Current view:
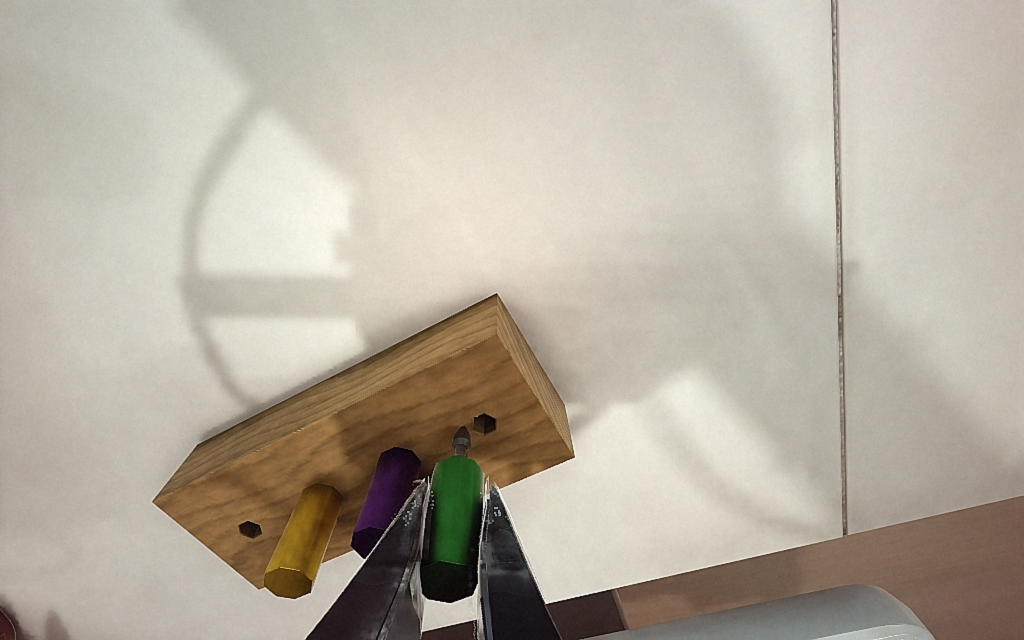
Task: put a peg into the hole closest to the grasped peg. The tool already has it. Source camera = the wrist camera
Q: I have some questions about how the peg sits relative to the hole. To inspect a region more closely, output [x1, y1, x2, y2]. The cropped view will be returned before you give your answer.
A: [380, 380, 540, 540]
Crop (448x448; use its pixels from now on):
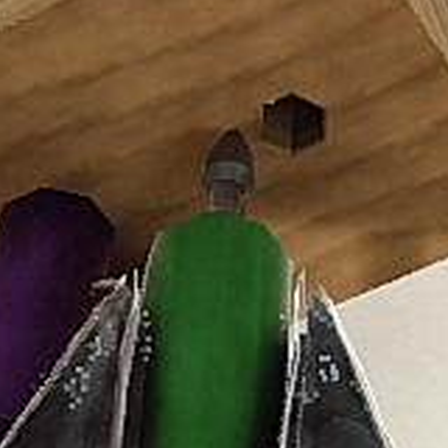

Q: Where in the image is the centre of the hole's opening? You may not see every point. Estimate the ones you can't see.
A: (291, 125)

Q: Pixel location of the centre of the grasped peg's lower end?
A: (233, 135)

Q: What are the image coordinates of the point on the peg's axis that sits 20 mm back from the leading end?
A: (214, 303)

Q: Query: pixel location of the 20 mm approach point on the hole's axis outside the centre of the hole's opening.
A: (285, 285)

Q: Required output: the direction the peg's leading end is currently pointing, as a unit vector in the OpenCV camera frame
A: [-0.01, -0.45, 0.89]

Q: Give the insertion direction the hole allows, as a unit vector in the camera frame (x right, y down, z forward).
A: [-0.02, -0.45, 0.89]

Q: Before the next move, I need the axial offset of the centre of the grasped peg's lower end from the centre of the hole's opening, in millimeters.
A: 3.7

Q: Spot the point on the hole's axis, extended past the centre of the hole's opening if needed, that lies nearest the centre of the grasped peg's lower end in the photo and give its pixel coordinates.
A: (290, 151)

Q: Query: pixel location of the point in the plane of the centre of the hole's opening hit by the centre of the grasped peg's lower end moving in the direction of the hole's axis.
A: (235, 109)

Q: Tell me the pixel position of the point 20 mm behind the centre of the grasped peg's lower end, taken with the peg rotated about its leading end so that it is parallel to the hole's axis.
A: (216, 303)

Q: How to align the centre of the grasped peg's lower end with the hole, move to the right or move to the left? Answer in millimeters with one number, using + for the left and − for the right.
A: -5.2

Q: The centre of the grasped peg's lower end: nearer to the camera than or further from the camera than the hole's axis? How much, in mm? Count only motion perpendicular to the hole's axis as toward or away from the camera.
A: 1.5 mm nearer

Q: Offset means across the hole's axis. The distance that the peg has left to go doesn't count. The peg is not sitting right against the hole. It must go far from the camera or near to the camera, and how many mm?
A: Far from the camera, by 1.5 mm.

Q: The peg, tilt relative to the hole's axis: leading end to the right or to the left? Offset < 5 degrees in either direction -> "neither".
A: neither
